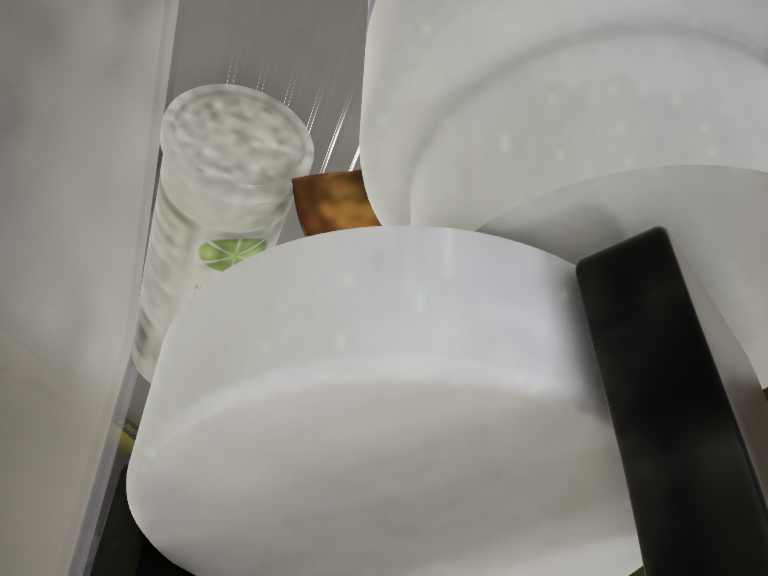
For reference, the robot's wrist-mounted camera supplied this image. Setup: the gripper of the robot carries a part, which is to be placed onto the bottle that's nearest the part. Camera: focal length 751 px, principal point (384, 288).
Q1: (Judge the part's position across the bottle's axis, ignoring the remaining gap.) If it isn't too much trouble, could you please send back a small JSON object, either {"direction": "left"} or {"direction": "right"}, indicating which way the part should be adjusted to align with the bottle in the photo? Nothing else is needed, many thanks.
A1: {"direction": "right"}

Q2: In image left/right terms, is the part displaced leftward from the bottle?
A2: Yes

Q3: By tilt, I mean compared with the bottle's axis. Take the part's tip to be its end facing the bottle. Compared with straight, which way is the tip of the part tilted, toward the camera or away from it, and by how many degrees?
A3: Away from the camera, 4°

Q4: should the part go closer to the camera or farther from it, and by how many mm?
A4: closer to the camera, 3 mm

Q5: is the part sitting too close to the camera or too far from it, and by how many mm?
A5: too far from the camera, 3 mm
